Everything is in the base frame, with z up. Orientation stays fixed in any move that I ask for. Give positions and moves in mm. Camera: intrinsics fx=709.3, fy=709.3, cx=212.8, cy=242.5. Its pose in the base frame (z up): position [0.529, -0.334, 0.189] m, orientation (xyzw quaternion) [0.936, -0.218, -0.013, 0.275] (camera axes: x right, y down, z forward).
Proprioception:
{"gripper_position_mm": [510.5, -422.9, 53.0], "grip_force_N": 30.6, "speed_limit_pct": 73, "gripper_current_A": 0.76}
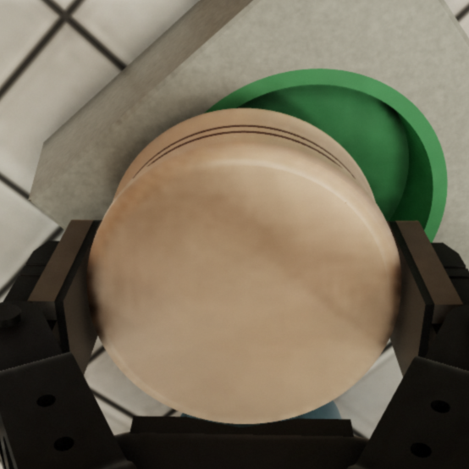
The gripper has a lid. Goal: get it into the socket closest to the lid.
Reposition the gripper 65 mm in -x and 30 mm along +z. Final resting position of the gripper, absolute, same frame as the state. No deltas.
[445.5, -422.9, 83.0]

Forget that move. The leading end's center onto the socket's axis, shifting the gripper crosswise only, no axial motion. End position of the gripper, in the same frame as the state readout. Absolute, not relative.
[526.2, -427.8, 53.0]
